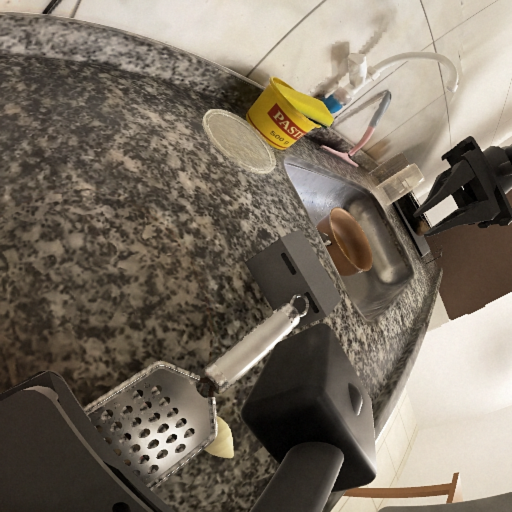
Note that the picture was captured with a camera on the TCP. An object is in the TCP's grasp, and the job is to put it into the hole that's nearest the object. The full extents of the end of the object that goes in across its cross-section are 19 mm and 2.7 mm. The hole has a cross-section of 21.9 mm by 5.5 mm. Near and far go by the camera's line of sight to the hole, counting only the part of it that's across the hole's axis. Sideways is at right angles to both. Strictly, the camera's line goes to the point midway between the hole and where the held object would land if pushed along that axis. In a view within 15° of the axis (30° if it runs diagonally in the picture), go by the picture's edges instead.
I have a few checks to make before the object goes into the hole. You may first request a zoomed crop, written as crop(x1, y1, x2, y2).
crop(230, 260, 330, 360)
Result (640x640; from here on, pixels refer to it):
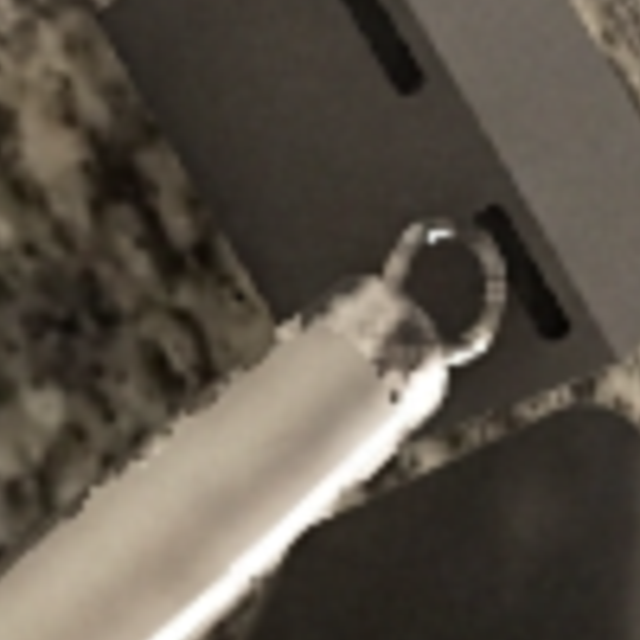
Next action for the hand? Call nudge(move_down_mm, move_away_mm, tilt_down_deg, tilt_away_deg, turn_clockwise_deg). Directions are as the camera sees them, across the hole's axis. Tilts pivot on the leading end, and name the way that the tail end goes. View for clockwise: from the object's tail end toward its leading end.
nudge(5.7, -0.1, 0, -8, -2)
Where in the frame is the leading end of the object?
(493, 245)
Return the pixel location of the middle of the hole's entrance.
(522, 273)
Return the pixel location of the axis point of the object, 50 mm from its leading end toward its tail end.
(273, 447)
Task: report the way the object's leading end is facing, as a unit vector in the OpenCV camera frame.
[0.64, -0.37, 0.67]
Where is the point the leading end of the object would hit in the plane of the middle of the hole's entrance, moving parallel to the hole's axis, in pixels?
(493, 244)
